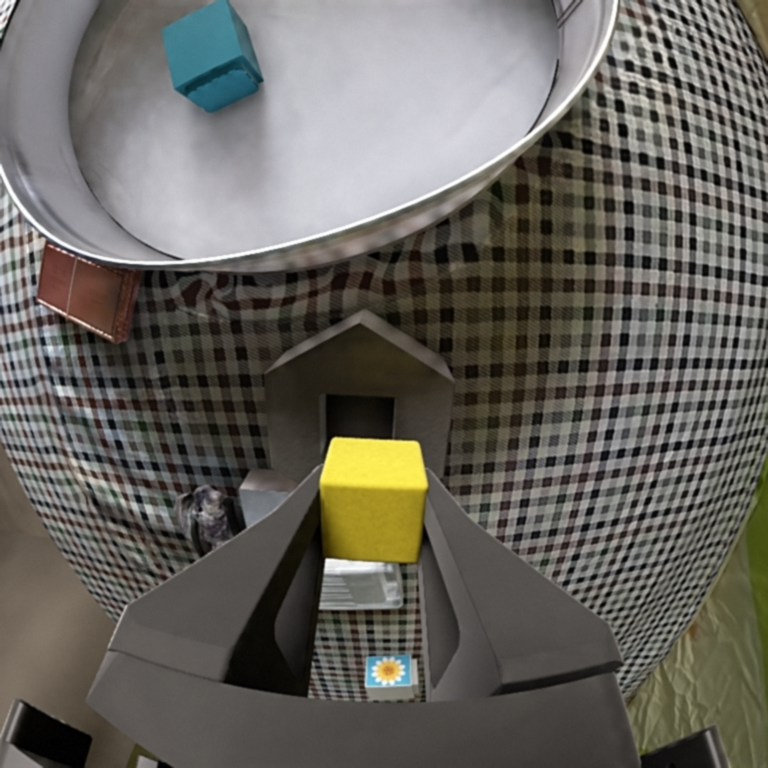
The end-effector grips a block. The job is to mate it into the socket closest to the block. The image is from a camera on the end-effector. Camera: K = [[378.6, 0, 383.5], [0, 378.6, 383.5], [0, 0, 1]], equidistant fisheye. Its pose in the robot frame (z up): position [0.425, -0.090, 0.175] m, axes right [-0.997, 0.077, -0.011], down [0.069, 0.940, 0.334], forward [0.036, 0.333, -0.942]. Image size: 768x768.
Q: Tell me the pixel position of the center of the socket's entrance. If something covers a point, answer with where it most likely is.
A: (356, 430)

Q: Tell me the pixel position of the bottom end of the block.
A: (374, 476)

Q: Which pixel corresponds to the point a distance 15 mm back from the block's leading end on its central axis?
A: (372, 501)

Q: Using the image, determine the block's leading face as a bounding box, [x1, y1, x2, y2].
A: [331, 435, 419, 511]

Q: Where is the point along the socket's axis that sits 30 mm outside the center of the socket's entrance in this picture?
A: (350, 469)

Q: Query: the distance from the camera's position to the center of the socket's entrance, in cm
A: 15.4 cm

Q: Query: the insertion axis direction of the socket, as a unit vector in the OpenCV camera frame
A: [0.01, -0.33, 0.94]

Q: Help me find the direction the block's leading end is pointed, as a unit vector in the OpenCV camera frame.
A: [0.01, -0.28, 0.96]

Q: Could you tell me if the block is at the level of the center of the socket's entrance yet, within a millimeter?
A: No

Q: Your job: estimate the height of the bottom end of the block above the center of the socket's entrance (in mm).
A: 34.8

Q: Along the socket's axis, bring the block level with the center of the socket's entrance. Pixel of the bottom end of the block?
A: (377, 428)

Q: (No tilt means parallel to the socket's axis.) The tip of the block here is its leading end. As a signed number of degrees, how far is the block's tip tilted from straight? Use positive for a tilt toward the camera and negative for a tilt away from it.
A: -3°

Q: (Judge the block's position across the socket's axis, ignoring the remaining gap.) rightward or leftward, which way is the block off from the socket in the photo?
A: rightward

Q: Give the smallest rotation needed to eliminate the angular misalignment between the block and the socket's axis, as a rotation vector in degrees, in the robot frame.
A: [-3, 1, 0]

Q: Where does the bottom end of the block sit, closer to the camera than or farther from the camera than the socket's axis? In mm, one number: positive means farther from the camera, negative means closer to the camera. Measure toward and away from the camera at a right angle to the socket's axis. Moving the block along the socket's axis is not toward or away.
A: -1.7

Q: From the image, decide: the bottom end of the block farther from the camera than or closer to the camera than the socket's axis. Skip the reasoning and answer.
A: Closer

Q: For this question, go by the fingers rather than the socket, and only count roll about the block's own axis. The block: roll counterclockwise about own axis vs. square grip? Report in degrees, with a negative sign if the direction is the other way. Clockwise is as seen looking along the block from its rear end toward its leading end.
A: -1

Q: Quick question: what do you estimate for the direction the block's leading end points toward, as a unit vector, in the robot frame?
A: [0.01, 0.06, -1.00]

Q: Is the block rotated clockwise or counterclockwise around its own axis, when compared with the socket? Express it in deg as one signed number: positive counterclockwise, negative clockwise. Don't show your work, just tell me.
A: 0

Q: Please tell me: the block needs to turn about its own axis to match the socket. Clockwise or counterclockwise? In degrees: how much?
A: 0 degrees
